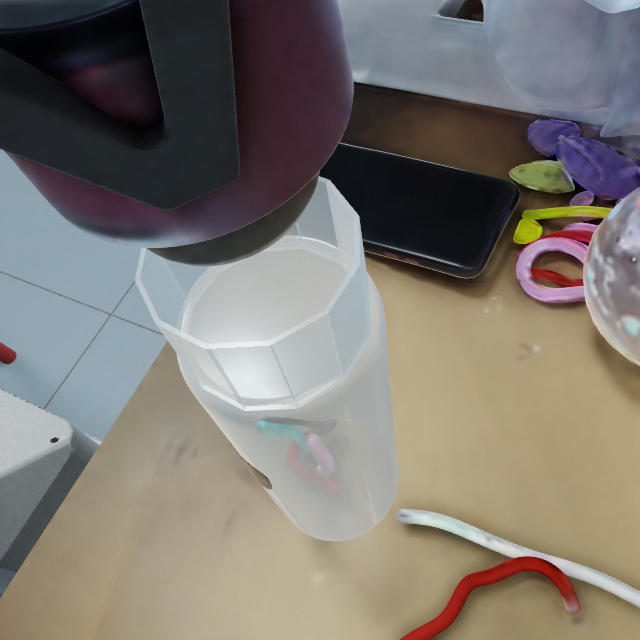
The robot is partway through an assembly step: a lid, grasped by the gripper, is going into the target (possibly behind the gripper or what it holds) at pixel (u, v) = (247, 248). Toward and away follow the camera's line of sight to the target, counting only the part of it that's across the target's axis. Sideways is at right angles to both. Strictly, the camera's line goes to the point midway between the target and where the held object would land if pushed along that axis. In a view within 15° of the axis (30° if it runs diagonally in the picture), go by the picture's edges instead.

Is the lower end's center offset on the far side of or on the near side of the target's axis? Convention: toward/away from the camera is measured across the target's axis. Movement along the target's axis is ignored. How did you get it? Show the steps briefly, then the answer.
Lower end at (226, 190), target at (247, 248)
Gap along the axis ≈ 19.5 mm
Pushed straight in, it lands at (246, 240)
Its miss has a component of 8.2 px to the far side
Scale that way ≈ 2.85 px/mm
Offset = 8.2 / 2.85 = 2.9 mm
So: far side
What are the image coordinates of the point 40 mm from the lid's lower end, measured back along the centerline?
(156, 48)
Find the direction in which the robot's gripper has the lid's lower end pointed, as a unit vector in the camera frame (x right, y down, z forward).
[0.20, 0.49, 0.85]
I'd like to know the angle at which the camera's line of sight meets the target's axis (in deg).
40°
